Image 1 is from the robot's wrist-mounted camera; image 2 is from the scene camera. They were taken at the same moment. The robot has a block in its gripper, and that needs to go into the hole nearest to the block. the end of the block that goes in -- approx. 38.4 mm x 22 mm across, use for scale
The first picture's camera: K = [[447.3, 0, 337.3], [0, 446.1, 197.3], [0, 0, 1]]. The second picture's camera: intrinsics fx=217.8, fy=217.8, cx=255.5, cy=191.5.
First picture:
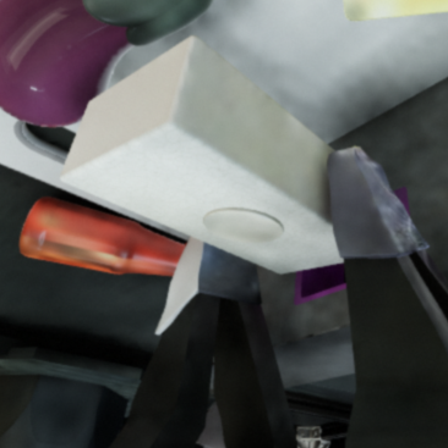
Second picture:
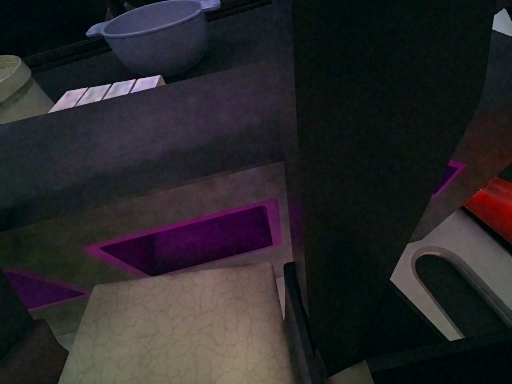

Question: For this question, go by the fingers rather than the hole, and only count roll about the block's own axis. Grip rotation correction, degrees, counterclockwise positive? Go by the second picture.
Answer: +7°
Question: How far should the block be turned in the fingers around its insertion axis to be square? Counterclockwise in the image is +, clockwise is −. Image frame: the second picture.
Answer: 7°
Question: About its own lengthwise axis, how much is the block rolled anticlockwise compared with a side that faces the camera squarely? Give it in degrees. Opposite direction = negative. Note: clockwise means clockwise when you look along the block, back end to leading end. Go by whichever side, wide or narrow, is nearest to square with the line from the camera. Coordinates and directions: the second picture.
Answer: +14
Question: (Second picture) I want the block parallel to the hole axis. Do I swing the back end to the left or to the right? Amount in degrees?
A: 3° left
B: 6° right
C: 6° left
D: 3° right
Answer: B
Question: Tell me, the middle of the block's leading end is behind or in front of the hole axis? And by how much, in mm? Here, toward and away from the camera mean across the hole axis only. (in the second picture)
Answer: 0.4 mm in front
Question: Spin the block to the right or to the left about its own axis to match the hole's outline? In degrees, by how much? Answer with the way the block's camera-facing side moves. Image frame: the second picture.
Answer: 7° left
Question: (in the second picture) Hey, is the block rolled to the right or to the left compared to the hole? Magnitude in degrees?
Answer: 7° right
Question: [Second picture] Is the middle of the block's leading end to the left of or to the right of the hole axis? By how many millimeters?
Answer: 1.5 mm left
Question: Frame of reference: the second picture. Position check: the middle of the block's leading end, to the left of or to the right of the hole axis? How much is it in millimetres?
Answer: 1.5 mm left
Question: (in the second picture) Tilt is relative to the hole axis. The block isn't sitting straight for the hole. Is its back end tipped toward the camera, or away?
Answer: Toward
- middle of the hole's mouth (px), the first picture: [348, 247]
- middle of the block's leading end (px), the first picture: [329, 233]
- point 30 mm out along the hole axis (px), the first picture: [286, 206]
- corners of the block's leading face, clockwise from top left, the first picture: [286, 214], [382, 188], [382, 256], [280, 275]
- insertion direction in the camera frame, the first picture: [0.63, 0.46, 0.63]
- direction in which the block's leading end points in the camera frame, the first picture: [0.57, 0.40, 0.72]
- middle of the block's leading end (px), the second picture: [196, 288]
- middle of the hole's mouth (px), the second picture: [200, 246]
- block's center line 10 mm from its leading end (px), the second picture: [193, 334]
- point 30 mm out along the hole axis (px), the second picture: [208, 380]
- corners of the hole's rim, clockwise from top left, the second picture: [97, 247], [265, 204], [273, 245], [151, 276]
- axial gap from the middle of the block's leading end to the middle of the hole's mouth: 11.6 mm
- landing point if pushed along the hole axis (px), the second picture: [194, 246]
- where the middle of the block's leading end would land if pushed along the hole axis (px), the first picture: [352, 248]
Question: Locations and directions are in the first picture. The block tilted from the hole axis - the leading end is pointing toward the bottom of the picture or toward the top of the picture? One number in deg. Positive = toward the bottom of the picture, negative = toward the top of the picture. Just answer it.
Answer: -1
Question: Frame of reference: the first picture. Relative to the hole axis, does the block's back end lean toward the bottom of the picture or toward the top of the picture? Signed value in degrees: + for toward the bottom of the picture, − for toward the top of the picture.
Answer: +1
